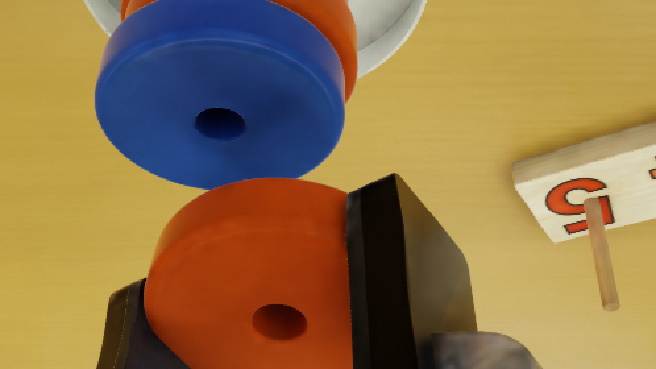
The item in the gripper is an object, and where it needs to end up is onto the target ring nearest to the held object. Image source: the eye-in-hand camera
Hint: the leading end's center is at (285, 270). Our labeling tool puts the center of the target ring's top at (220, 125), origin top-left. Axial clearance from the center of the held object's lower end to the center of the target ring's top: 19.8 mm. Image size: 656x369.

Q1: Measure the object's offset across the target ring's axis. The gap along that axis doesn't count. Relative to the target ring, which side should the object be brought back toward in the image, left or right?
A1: Left
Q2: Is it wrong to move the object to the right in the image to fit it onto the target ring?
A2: Yes
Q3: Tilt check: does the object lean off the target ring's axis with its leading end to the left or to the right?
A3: right
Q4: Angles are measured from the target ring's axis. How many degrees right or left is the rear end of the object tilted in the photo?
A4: 4° left.
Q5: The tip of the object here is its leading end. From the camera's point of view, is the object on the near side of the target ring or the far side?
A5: The far side.
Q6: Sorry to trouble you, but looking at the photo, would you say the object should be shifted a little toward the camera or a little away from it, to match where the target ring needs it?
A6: toward
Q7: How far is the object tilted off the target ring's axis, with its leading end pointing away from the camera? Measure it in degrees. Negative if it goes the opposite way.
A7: 14
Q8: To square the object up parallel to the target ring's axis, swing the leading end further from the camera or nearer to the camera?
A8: nearer
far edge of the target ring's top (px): (219, 195)
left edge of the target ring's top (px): (93, 116)
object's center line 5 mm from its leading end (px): (282, 296)
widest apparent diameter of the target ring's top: 251 px
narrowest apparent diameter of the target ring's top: 156 px
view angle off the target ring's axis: 51°
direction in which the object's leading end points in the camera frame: [0.04, -0.64, 0.76]
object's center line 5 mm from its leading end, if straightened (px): (284, 301)
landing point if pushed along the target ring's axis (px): (289, 161)
